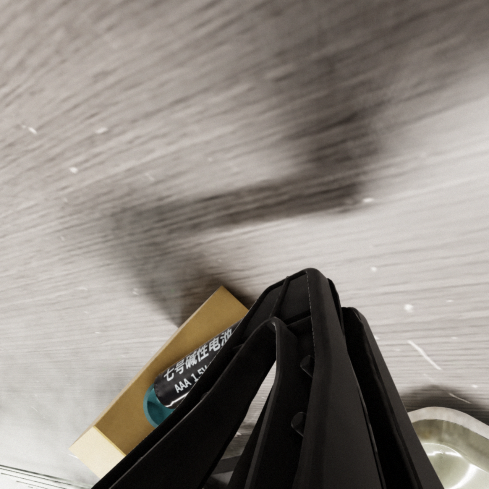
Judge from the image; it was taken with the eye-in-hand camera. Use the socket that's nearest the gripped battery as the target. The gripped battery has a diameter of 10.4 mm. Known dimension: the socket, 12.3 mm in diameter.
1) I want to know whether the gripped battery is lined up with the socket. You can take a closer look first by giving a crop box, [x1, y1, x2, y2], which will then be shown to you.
[80, 320, 200, 440]
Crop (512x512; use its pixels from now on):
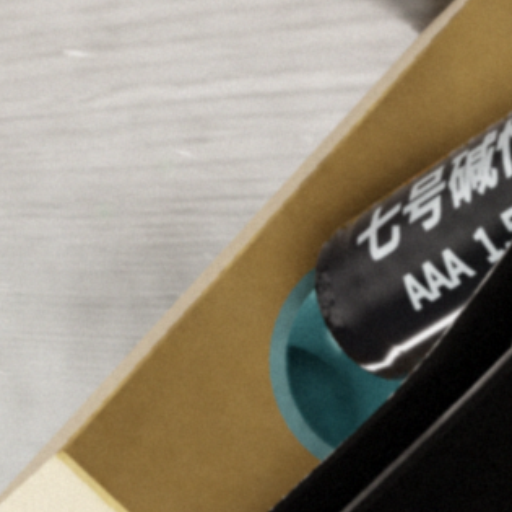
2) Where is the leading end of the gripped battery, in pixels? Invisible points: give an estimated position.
(372, 305)
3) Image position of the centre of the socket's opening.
(381, 360)
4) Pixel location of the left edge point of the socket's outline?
(285, 352)
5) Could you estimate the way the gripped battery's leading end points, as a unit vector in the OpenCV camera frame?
[-0.71, 0.53, 0.46]
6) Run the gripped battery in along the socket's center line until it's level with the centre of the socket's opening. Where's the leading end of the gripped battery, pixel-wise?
(359, 316)
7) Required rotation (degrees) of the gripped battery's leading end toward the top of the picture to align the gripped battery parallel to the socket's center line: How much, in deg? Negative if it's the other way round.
15
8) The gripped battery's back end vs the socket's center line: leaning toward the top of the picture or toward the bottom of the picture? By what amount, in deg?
Up, 15°
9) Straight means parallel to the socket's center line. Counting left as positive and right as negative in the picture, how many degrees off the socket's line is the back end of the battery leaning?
-23°
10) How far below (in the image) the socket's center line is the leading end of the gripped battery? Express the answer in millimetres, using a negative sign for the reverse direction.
-2.6
